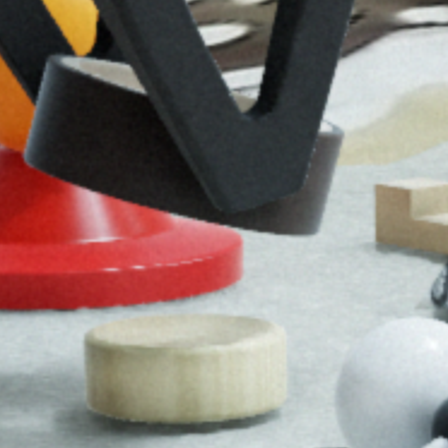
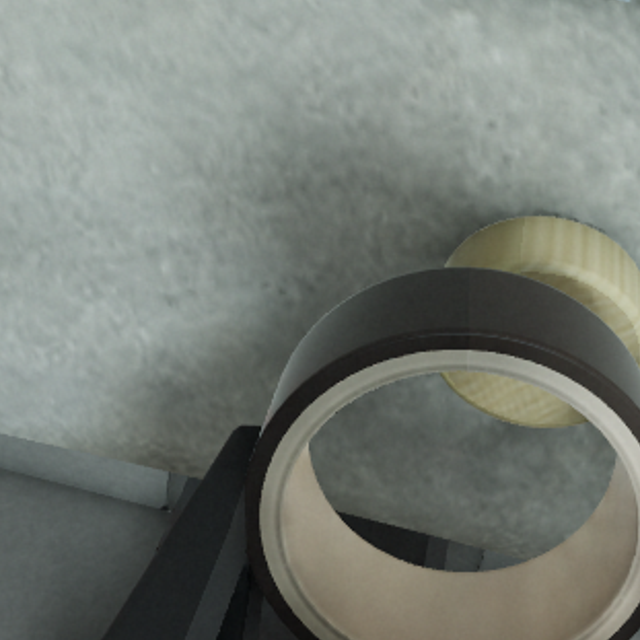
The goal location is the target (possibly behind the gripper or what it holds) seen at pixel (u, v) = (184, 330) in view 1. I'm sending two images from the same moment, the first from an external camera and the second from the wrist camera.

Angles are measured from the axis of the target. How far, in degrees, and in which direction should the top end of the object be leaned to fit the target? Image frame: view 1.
16° to the left

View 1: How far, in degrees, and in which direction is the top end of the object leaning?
16° to the right

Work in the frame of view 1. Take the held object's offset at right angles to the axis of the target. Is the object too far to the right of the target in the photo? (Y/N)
N

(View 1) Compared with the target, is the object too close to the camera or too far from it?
Too far
